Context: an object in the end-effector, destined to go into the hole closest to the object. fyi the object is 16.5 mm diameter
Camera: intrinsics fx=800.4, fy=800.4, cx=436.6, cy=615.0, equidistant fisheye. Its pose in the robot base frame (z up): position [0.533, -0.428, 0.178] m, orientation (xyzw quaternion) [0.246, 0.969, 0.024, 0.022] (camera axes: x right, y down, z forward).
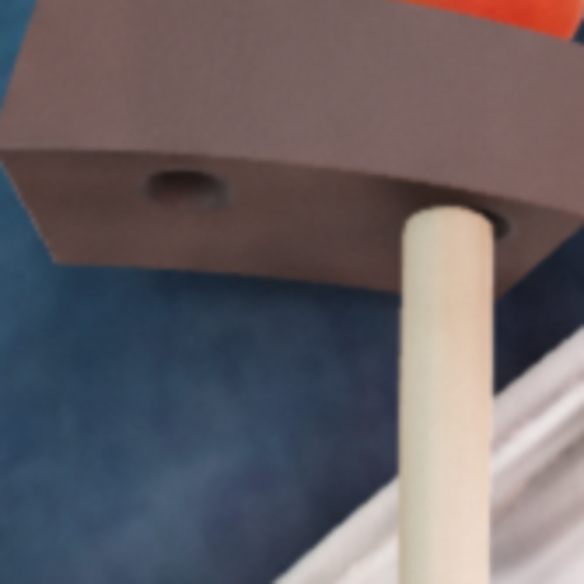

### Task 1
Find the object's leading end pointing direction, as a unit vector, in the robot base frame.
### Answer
[-0.49, -0.87, 0.10]
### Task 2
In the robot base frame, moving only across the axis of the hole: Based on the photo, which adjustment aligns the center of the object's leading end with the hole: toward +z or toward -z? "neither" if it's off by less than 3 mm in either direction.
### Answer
-z
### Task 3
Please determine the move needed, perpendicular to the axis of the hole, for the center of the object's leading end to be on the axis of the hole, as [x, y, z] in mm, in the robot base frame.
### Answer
[-2.7, 1.7, -9.3]
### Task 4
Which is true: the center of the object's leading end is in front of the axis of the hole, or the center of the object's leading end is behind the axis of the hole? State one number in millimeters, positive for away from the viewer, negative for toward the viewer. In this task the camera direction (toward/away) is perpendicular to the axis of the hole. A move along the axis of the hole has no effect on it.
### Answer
-9.1
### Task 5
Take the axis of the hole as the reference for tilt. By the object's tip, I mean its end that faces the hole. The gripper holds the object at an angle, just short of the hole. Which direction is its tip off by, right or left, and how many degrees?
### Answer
Left, 3 degrees
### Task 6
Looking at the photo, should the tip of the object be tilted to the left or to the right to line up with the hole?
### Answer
To the right.
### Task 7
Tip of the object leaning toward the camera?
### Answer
Yes
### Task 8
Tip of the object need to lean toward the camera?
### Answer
No
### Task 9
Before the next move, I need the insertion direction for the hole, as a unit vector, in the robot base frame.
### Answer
[-0.54, -0.84, 0.00]
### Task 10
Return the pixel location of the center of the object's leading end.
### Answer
(448, 215)
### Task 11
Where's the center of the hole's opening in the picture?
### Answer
(466, 225)
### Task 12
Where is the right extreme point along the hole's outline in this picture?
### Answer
(510, 229)
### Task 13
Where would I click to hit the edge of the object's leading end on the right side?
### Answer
(488, 216)
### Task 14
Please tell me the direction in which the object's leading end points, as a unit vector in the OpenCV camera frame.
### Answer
[0.01, -0.99, -0.16]
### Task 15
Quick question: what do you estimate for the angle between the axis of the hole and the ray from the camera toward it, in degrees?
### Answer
65
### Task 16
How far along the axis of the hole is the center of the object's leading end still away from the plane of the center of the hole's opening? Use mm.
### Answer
2.3 mm
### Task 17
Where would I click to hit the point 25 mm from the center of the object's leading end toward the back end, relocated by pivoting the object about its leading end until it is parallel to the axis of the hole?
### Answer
(438, 339)
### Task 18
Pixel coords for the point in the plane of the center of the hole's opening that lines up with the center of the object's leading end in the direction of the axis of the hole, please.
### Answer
(449, 205)
